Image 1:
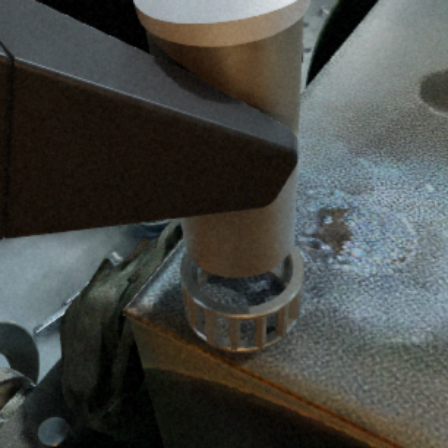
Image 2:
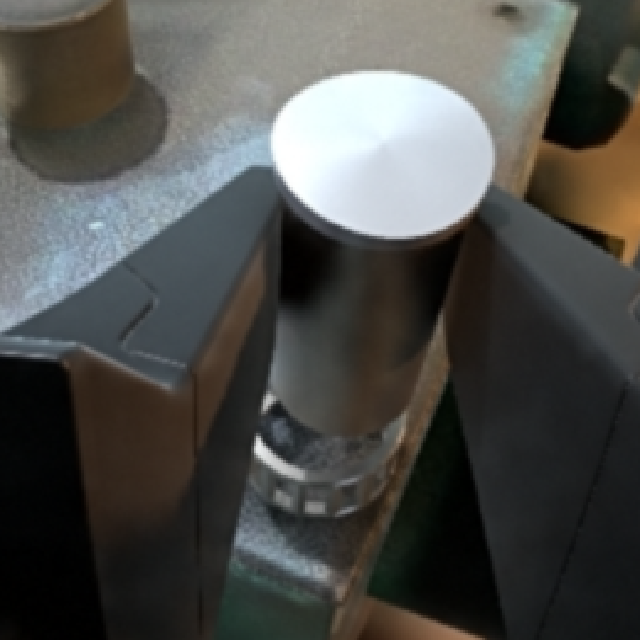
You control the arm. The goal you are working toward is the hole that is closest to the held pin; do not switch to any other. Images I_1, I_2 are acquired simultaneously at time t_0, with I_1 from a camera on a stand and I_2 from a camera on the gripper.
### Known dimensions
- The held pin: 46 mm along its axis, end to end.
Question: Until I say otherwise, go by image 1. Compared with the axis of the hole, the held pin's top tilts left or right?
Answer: Left
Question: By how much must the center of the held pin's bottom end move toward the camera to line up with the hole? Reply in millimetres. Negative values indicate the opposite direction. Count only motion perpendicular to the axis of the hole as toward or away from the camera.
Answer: -2.5
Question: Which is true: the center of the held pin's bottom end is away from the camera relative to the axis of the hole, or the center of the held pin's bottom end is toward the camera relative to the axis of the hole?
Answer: Toward
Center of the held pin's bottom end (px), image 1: (239, 237)
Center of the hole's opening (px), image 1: (242, 265)
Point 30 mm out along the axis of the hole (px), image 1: (241, 142)
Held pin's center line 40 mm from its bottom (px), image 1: (224, 24)
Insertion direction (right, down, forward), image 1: [0.04, 0.65, 0.76]
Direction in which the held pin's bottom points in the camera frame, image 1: [0.08, 0.63, 0.77]
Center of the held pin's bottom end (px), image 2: (344, 372)
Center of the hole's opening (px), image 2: (321, 408)
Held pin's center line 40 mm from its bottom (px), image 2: (377, 182)
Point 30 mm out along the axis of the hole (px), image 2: (333, 288)
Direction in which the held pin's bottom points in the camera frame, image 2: [-0.03, 0.68, 0.73]
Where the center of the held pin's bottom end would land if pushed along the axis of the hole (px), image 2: (339, 410)
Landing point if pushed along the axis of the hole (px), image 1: (239, 275)
